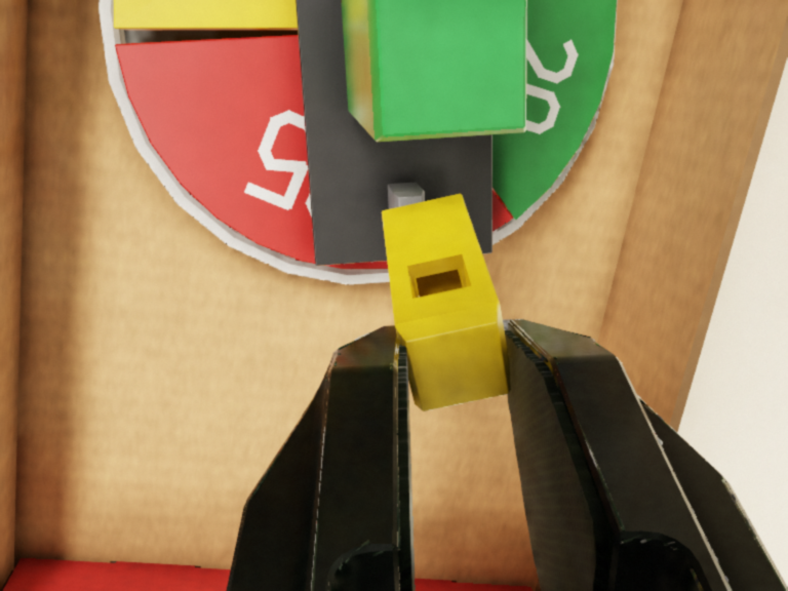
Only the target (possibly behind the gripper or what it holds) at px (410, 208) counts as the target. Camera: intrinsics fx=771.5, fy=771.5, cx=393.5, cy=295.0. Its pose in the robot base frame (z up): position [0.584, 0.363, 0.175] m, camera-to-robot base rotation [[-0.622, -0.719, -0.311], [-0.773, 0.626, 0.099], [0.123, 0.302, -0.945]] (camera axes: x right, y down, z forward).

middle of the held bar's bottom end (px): [428, 237]
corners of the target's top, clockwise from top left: [396, 195], [424, 193], [425, 221], [397, 223]
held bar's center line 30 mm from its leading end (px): [450, 332]
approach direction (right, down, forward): [-0.12, -0.30, 0.95]
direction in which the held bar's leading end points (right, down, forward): [-0.06, -0.51, 0.86]

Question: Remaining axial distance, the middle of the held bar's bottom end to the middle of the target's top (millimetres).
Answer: Can't tell exactly when looking along the axis: probably 17 to 34 mm. A look from the side would settle it.
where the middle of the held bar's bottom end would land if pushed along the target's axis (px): [409, 210]
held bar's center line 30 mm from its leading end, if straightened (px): [464, 287]

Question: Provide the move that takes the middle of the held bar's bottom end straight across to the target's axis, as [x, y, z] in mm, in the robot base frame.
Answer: [0.2, -0.5, 0.0]

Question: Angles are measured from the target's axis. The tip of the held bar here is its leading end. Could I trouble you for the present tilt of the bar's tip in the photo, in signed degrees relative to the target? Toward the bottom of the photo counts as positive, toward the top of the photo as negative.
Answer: -13°

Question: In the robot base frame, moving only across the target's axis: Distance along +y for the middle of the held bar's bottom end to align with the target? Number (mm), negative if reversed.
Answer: -0.5

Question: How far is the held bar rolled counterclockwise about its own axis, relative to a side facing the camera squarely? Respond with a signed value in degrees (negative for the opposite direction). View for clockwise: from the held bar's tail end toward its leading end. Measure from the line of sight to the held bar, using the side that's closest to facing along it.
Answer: -1

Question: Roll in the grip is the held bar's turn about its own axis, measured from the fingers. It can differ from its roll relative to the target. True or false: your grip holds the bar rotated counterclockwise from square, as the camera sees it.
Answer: True

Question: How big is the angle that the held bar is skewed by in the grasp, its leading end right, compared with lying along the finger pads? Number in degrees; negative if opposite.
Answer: -3

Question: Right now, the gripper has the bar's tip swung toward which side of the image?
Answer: Right

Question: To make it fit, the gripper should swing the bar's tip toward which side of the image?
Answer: Left

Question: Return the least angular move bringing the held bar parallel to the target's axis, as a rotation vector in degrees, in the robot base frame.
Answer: [11, 8, 0]

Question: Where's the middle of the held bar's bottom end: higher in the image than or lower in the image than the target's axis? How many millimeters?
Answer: lower, 0.5 mm

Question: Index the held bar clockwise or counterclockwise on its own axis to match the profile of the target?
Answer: clockwise

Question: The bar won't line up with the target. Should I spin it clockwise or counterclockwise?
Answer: Spin it 11° clockwise.
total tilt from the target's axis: 14°
